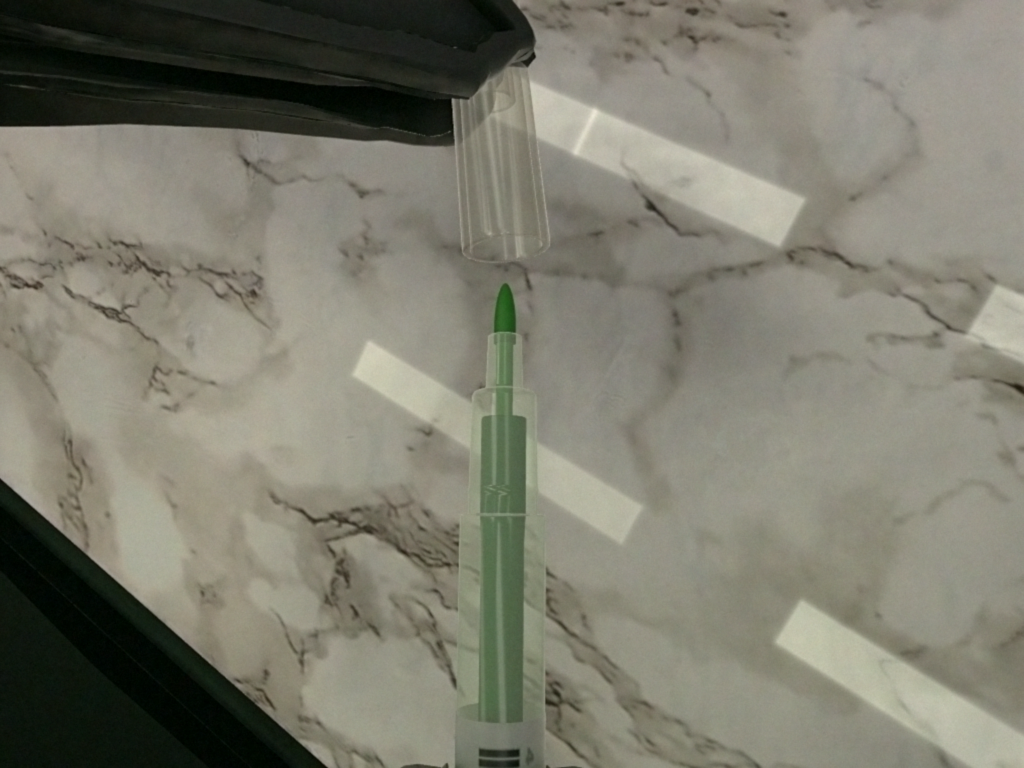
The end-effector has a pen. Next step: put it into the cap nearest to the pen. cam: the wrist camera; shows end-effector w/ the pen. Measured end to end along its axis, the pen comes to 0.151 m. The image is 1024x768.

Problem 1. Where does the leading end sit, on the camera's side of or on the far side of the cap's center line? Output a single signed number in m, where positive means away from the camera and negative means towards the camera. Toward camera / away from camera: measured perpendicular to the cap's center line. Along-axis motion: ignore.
0.000

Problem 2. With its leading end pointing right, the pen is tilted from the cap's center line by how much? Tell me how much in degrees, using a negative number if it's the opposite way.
6

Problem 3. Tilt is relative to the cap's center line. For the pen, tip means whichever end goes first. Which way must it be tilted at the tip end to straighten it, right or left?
left
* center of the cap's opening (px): (506, 248)
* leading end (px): (505, 282)
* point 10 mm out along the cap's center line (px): (514, 330)
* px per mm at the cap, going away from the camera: 2.7
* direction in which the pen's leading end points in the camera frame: [0.01, -0.99, 0.15]
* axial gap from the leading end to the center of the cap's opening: 0.004 m
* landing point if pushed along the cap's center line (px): (502, 249)
